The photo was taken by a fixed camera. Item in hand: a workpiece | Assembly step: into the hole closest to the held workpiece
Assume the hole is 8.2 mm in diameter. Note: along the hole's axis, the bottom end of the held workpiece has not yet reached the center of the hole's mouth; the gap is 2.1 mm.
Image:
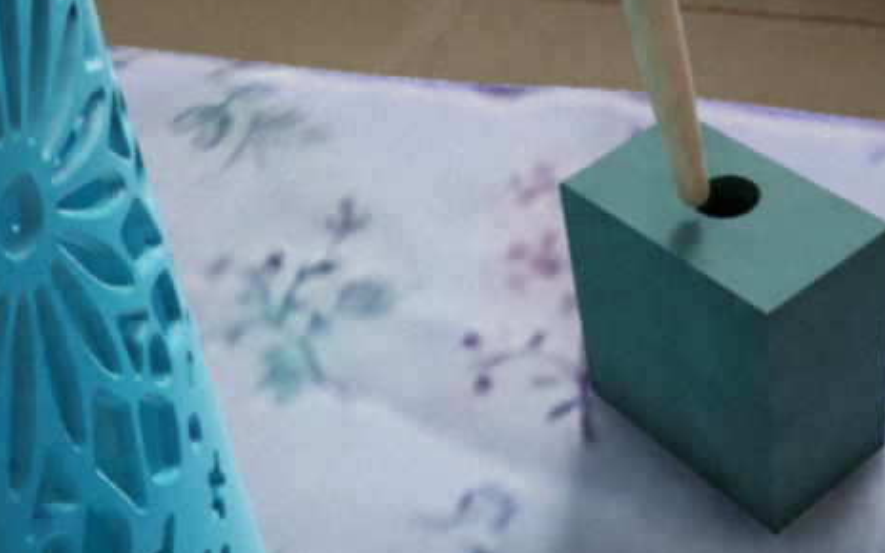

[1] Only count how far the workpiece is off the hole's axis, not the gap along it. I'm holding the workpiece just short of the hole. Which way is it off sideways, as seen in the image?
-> Left.
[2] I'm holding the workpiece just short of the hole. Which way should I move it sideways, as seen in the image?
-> Right.
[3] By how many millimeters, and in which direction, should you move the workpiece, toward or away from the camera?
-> 2.7 mm away from the camera
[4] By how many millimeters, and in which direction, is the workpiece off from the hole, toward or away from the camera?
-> 2.7 mm toward the camera
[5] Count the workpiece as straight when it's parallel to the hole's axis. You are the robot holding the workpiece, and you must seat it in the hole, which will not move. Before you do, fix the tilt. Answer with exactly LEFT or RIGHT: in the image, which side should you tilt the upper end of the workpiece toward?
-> RIGHT
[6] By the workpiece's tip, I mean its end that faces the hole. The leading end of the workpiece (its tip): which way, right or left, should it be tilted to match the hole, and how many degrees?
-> Left, 7°
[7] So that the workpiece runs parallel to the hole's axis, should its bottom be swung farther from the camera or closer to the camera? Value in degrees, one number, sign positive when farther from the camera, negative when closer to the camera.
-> 3
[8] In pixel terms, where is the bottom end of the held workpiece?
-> (695, 200)
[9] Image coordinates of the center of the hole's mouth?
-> (725, 196)
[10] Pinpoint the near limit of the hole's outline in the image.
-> (727, 218)
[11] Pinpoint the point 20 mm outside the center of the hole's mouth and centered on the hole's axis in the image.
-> (718, 57)
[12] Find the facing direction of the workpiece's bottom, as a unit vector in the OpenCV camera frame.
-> [0.29, 0.72, 0.63]
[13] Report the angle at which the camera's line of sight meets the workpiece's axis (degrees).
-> 54 degrees
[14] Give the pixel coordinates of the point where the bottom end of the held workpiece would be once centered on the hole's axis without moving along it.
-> (725, 183)
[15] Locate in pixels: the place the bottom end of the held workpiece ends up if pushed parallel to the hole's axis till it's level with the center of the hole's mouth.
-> (696, 213)
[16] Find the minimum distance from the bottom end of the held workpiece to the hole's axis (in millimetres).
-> 4.5 mm
